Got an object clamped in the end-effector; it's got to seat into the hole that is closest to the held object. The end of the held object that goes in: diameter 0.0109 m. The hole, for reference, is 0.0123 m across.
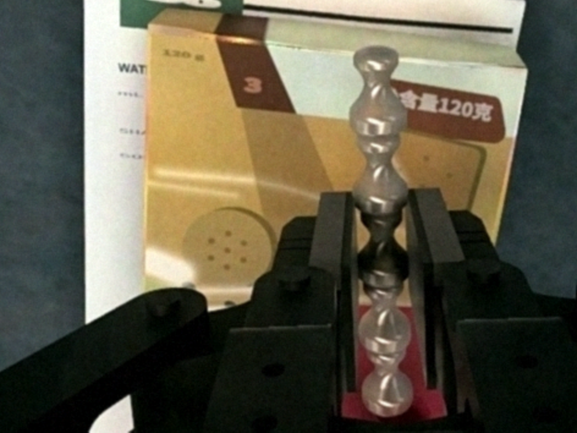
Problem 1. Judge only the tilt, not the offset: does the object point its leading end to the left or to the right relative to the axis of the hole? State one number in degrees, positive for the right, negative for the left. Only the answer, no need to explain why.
8

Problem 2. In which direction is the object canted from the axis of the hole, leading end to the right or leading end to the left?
right
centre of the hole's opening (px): [402, 411]
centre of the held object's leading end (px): [387, 400]
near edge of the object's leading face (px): [384, 419]
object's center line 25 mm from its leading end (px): [384, 303]
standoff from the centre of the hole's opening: 2 mm
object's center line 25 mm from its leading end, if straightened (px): [401, 304]
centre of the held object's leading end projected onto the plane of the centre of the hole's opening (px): [386, 409]
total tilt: 8°
